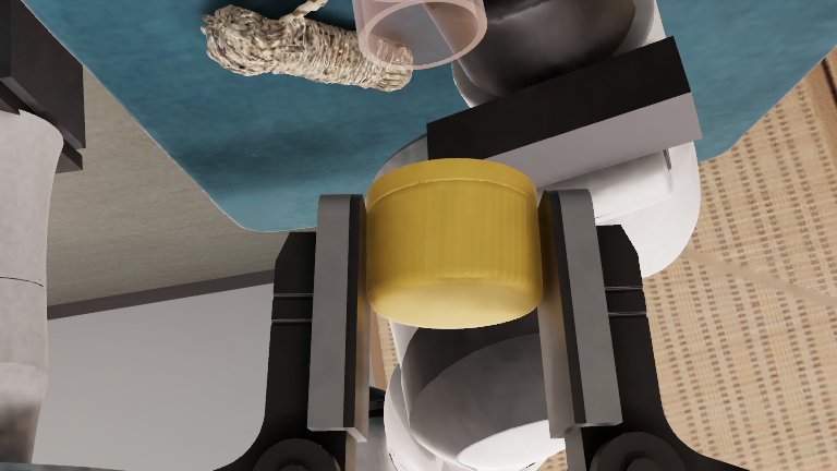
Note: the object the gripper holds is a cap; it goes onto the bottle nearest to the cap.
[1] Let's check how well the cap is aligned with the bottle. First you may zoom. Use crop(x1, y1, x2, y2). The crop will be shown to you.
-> crop(170, 0, 630, 460)
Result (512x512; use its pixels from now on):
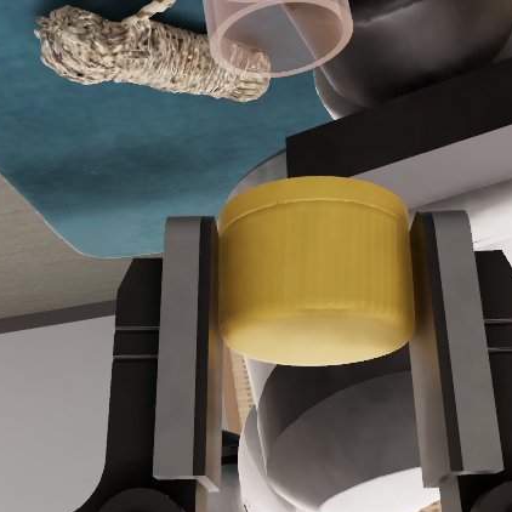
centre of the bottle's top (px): (282,41)
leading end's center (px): (312,222)
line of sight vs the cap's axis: 64.1 deg
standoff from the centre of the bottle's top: 34 mm
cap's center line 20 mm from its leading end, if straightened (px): (335,342)
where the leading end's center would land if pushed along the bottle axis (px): (278,41)
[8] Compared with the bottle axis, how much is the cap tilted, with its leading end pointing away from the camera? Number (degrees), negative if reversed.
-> 8.1
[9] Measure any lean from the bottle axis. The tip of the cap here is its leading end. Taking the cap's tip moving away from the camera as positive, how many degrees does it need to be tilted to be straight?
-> -8.1°
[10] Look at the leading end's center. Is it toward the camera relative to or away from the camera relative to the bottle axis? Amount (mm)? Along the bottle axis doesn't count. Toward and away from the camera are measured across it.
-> 0 mm
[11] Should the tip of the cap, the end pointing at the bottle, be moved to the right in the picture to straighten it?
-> No
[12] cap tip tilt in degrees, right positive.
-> 7.9
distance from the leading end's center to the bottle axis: 1 mm
